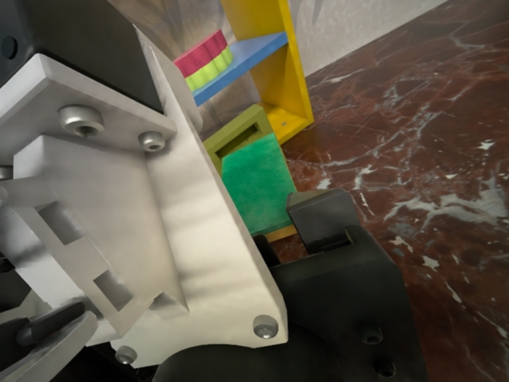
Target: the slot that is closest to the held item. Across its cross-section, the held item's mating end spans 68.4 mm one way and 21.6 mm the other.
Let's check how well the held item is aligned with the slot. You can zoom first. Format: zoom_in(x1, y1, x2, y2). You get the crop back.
zoom_in(150, 30, 390, 270)
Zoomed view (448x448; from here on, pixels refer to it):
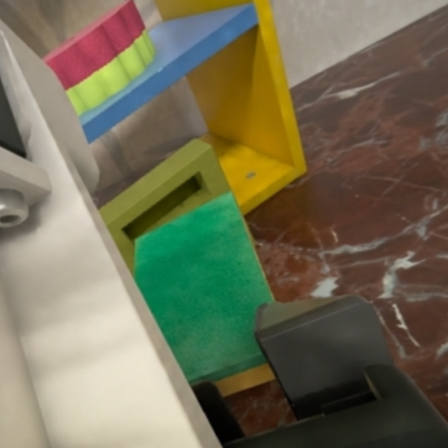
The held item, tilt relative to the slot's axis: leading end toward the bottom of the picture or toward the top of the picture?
up
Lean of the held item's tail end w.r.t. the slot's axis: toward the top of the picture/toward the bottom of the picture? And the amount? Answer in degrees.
down, 9 degrees
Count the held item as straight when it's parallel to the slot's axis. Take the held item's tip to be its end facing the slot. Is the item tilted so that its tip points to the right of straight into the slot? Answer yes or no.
yes
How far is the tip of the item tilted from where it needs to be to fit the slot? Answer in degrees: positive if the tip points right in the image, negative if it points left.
+17°
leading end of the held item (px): (188, 227)
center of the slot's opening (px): (167, 212)
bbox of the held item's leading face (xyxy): [135, 190, 243, 260]
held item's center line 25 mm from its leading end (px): (193, 251)
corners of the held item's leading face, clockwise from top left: (135, 238), (230, 190), (243, 216), (152, 260)
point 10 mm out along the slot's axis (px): (172, 217)
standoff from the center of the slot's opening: 33.1 mm
